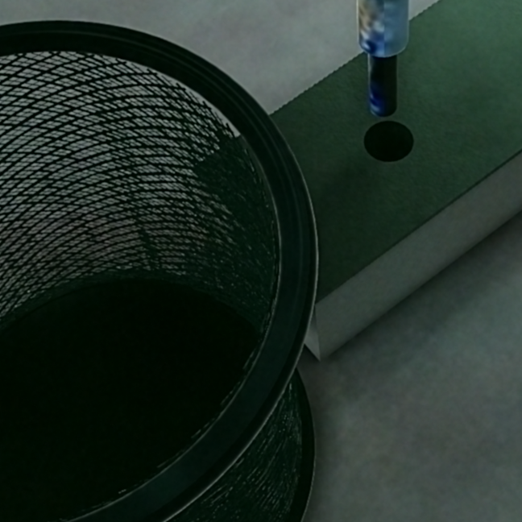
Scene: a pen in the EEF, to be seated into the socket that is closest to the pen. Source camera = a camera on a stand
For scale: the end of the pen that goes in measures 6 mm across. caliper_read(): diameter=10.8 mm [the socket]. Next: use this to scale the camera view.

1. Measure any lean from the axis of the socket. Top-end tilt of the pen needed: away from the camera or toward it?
The top end needs tilting 10° toward the camera.
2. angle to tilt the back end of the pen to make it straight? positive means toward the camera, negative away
+10°
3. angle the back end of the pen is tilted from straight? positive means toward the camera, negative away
-10°
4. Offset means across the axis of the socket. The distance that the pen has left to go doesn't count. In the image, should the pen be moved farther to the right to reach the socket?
Yes
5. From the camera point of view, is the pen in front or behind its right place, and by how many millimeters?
Behind, 3.2 mm
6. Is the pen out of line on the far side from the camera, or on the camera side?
On the far side from the camera, 3.2 mm.
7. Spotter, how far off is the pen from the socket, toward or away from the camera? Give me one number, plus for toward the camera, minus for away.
-3.2 mm
